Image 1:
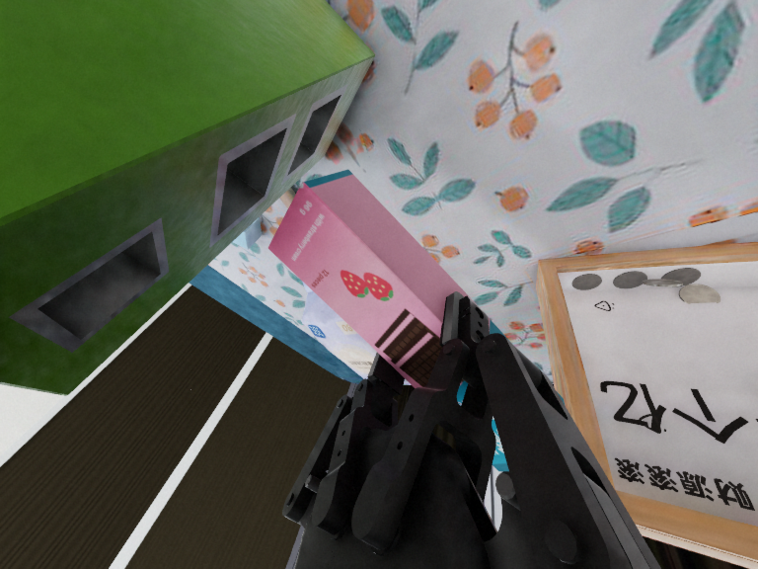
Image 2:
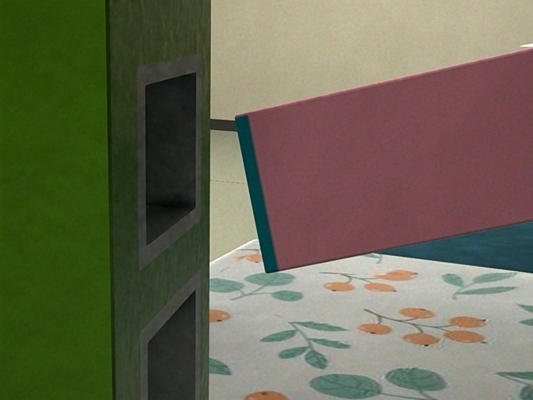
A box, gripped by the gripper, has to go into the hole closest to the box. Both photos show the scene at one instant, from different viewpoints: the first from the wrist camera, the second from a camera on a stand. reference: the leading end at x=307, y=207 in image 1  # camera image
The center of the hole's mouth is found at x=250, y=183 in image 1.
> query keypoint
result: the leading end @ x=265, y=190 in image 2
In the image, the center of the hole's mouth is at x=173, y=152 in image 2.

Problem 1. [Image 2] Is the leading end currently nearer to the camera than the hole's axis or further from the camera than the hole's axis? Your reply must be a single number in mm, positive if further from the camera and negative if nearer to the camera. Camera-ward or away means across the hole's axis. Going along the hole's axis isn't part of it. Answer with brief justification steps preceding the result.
Image 2: leading end at x=265, y=190, hole at x=173, y=152
Image 1: leading end at x=307, y=207, hole at x=250, y=183
Let g be the gap along the axis, d the offset away from image 2's camera, and s the offset downward in image 2
s ≈ 10.0 mm
In image 2 it looks 28.1 mm out along the axis: 0.96 g + 0.29 d - 0.01 s = 28.1
In image 1 it looks -8.3 mm across the axis (down is positive): -0.8 d - 0.6 s = -8.3
Solving: g = 28.5 mm, d = 2.9 mm
Final answer: 2.9
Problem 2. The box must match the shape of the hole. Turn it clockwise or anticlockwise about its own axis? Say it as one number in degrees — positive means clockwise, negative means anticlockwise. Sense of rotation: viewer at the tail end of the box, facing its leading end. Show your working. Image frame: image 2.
Across its leading end, its midline runs from x=250, y=118 to x=280, y=263
Matched to the hole, that would run from x=247, y=118 to x=282, y=261
So it's rolled about 8° clockwise
Final answer: -8
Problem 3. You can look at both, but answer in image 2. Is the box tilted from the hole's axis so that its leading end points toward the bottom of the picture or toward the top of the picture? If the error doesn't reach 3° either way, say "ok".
Down
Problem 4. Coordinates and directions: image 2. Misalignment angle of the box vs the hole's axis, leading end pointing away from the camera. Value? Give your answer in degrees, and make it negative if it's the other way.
0
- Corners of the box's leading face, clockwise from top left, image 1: x=300, y=179, x=348, y=168, x=311, y=224, x=265, y=248
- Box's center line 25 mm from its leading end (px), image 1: x=338, y=238
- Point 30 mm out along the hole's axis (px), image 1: x=300, y=220
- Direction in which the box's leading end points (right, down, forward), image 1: [-0.70, -0.70, -0.11]
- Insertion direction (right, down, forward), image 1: [-0.77, -0.55, -0.30]
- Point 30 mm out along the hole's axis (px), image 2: x=270, y=157
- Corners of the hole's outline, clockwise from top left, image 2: x=144, y=84, x=196, y=71, x=195, y=207, x=146, y=246
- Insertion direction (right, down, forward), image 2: [-0.98, -0.06, 0.18]
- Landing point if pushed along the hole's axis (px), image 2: x=174, y=185
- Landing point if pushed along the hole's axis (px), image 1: x=262, y=174
